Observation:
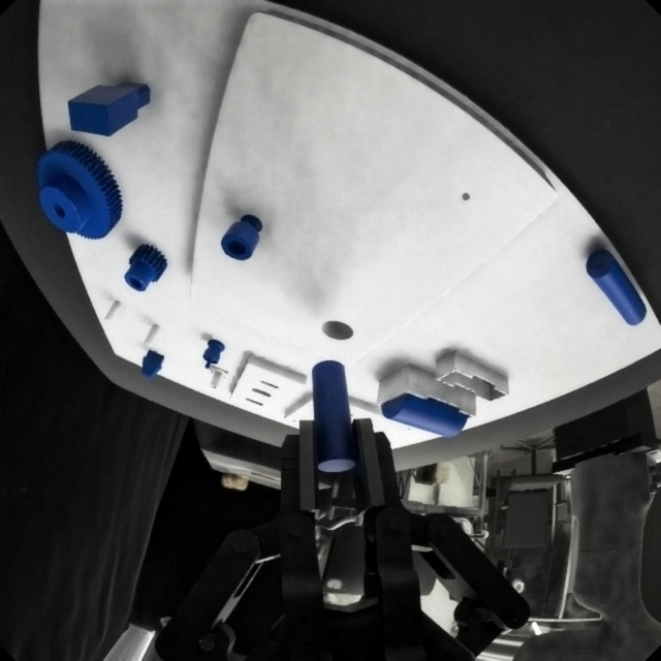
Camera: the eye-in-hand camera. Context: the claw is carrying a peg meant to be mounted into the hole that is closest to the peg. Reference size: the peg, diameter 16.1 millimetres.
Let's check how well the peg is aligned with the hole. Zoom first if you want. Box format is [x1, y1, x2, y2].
[210, 270, 440, 500]
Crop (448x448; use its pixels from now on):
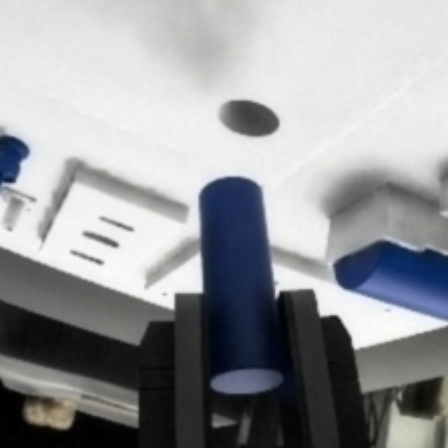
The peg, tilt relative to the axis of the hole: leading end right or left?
Left
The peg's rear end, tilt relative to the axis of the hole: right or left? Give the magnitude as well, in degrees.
14° right
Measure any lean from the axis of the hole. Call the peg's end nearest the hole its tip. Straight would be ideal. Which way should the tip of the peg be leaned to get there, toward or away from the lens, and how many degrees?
Toward the lens, 13°
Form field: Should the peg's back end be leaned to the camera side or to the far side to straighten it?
The back end should be leaned 13° to the far side.
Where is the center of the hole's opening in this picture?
(248, 119)
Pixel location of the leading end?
(230, 195)
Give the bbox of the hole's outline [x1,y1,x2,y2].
[217, 100, 279, 136]
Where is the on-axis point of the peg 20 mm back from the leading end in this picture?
(236, 263)
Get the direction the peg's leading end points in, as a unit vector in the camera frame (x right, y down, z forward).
[-0.07, -0.71, 0.70]
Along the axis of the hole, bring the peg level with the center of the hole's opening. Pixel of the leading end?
(248, 119)
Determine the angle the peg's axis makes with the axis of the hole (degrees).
19
